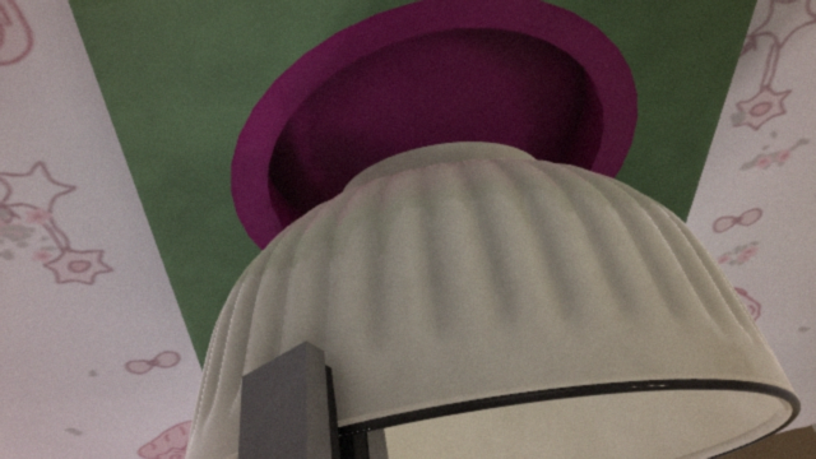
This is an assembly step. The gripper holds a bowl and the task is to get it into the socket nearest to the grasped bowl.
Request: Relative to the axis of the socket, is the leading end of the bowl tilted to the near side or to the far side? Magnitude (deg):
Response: near side, 14°

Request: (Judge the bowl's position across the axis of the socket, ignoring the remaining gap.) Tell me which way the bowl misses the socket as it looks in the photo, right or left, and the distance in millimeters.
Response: Left, 1 millimeter

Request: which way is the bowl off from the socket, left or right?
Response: left

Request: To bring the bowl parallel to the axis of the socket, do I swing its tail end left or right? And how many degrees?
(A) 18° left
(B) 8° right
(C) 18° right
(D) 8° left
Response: B
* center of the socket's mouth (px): [439, 166]
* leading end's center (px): [441, 192]
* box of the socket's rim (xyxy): [267, 28, 603, 273]
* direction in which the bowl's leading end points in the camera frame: [-0.14, -0.91, 0.40]
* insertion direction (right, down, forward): [-0.22, -0.75, 0.62]
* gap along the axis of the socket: 7 mm
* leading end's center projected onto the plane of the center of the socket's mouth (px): [433, 169]
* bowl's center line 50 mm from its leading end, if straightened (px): [502, 381]
